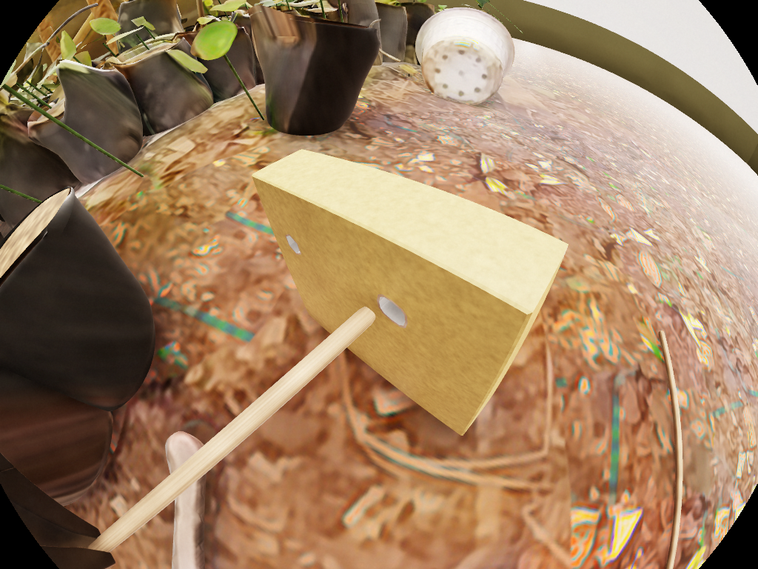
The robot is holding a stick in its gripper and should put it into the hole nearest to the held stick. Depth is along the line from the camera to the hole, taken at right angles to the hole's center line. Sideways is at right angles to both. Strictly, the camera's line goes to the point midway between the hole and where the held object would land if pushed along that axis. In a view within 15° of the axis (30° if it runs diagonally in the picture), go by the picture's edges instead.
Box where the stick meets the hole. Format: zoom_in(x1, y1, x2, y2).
zoom_in(290, 260, 430, 400)
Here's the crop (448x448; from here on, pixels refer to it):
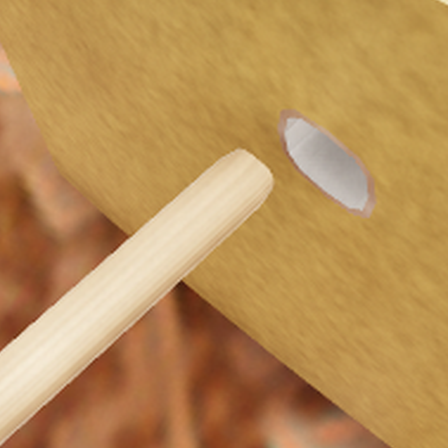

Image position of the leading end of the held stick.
[255, 168]

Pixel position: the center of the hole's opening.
[325, 164]

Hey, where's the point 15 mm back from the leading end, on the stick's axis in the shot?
[131, 280]

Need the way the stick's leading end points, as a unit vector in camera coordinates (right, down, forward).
[0.67, -0.59, 0.45]

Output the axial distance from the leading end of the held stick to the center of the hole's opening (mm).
3.8

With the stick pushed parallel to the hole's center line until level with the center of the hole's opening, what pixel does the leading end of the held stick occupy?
[285, 141]

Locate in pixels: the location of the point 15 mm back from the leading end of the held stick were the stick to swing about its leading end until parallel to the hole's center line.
[130, 279]

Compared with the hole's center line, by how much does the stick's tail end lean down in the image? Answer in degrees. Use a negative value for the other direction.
0

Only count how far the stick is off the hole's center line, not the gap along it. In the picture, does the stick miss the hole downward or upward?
It misses upward in the picture.

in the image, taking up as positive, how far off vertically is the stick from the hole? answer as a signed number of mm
+3.9 mm

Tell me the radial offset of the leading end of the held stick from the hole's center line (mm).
5.0
